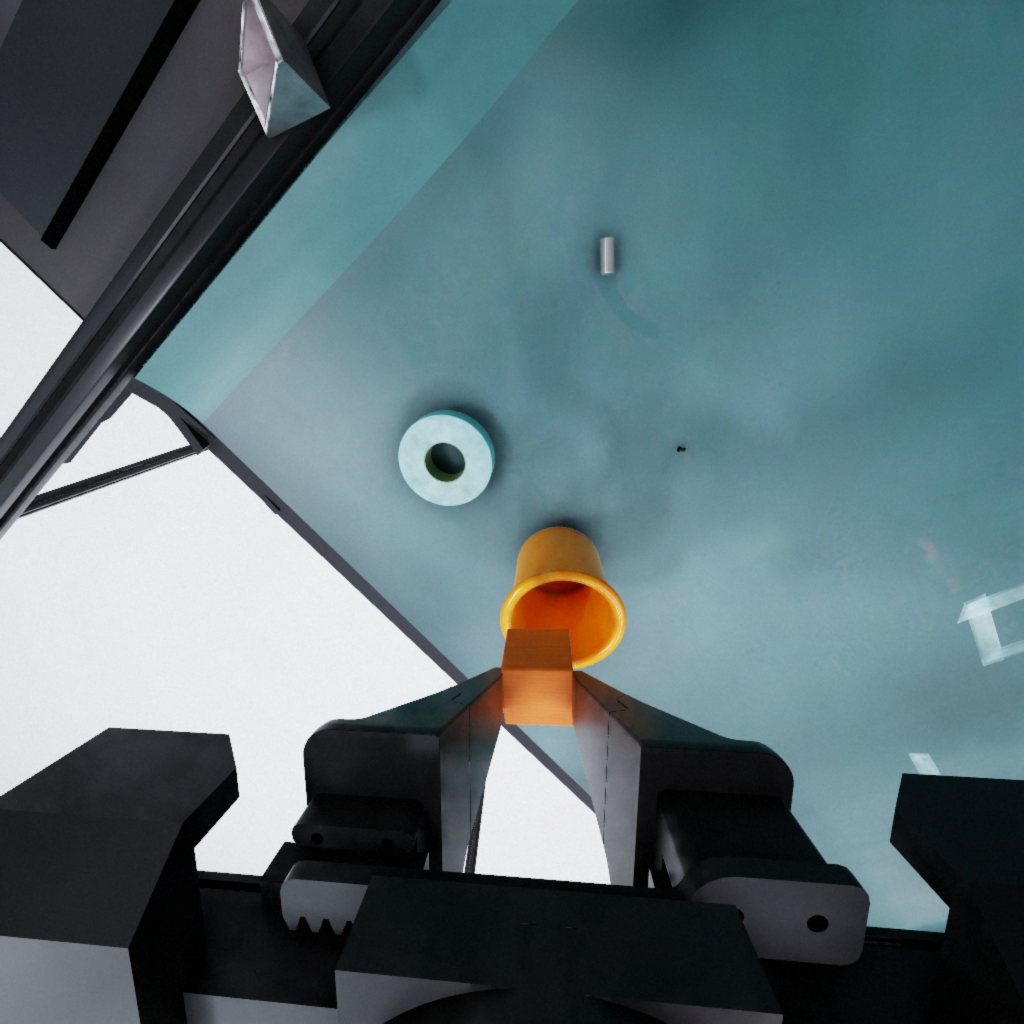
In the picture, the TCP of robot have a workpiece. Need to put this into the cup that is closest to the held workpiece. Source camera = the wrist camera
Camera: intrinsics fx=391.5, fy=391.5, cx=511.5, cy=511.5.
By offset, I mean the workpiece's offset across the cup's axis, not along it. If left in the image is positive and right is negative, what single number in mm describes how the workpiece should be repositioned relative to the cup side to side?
-10.9 mm

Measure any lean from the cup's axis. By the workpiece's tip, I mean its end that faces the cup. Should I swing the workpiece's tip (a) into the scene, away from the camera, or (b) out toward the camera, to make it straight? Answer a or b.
b

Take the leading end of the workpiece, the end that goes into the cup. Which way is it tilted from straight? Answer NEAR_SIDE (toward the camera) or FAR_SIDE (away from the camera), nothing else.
FAR_SIDE

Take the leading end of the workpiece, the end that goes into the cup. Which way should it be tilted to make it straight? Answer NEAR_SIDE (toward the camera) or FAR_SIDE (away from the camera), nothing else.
NEAR_SIDE

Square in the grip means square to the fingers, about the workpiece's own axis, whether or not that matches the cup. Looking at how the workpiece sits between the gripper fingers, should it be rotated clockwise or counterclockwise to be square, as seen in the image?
Clockwise

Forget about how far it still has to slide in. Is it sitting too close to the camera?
Yes

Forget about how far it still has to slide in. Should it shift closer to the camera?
No

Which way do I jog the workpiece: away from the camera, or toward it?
away
